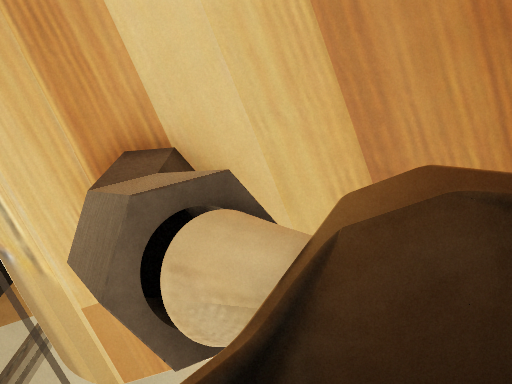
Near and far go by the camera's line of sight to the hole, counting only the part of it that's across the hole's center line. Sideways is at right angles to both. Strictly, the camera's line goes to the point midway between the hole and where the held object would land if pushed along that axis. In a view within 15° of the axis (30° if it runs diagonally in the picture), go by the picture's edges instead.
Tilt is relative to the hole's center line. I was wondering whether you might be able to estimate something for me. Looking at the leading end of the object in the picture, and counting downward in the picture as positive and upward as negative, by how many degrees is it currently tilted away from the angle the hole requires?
+6°

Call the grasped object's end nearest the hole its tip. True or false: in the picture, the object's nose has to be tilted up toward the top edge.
True

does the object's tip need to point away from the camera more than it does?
yes

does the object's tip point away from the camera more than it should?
no
